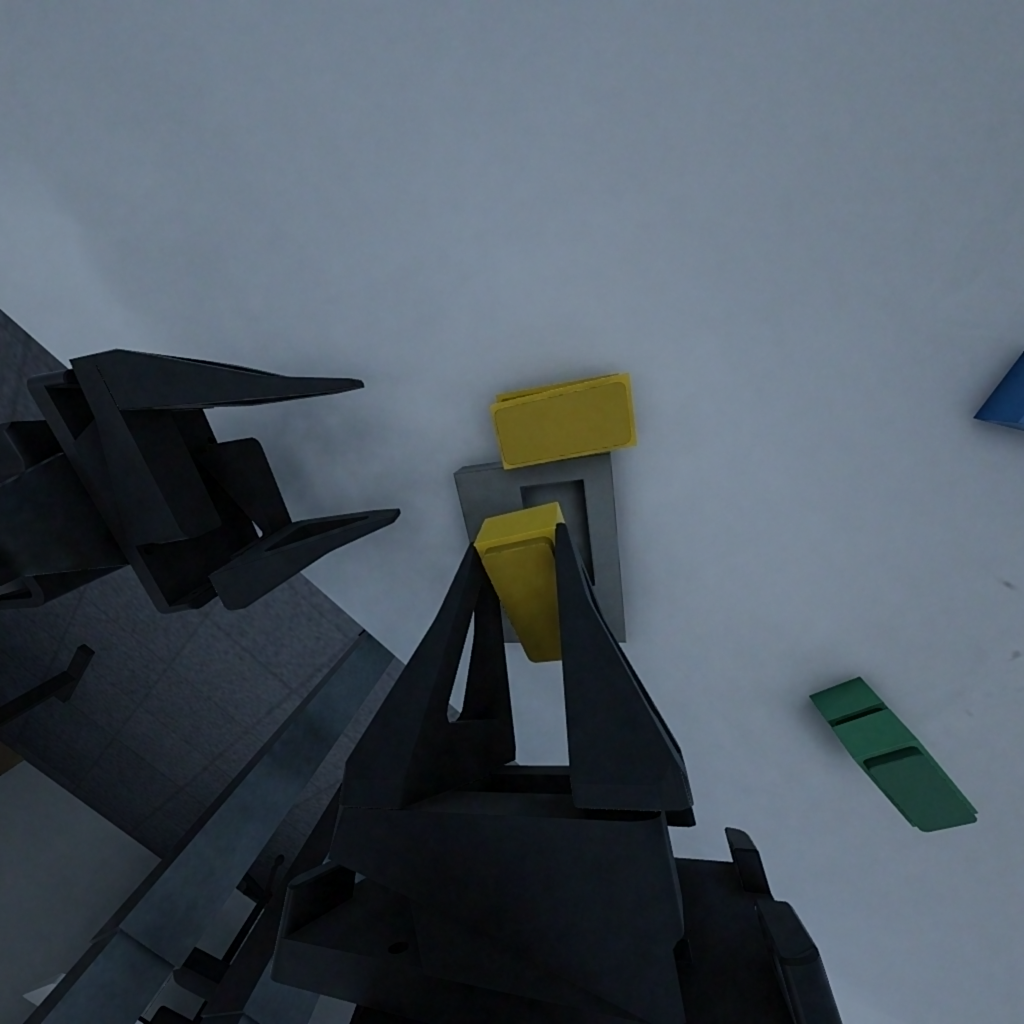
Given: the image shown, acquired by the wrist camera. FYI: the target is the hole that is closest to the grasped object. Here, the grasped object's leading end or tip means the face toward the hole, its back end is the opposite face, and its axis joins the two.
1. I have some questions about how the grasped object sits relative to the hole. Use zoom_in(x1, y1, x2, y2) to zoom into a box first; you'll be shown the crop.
zoom_in(440, 420, 720, 700)
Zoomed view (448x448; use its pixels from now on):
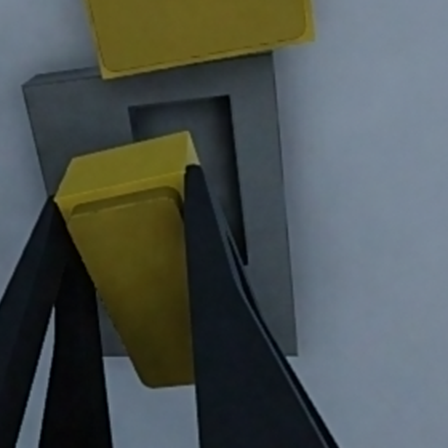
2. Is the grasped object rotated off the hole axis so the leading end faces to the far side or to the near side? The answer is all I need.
Near side
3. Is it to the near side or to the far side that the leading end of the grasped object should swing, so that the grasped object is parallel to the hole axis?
Far side
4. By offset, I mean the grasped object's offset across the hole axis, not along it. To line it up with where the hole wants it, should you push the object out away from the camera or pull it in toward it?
Push out
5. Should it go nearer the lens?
No
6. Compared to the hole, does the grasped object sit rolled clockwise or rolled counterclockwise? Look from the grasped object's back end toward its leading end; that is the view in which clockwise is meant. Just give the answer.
Counterclockwise
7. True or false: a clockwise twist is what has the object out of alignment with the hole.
False
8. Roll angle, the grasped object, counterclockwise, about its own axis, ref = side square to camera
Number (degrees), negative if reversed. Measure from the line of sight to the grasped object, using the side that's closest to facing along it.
23.3
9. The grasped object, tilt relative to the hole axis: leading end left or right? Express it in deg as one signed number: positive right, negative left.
-3.0
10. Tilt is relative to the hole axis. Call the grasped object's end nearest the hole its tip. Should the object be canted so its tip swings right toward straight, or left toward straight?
Right
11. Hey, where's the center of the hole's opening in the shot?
(189, 188)
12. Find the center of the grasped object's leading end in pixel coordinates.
(165, 241)
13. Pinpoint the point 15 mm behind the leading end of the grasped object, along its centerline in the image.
(161, 279)
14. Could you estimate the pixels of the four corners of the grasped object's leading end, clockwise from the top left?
(71, 158), (188, 130), (250, 316), (148, 329)
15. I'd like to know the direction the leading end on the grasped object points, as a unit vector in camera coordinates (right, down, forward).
[0.16, -0.49, 0.86]
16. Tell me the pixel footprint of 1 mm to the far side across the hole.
2.4
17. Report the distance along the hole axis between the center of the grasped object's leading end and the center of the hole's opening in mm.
55.5 mm
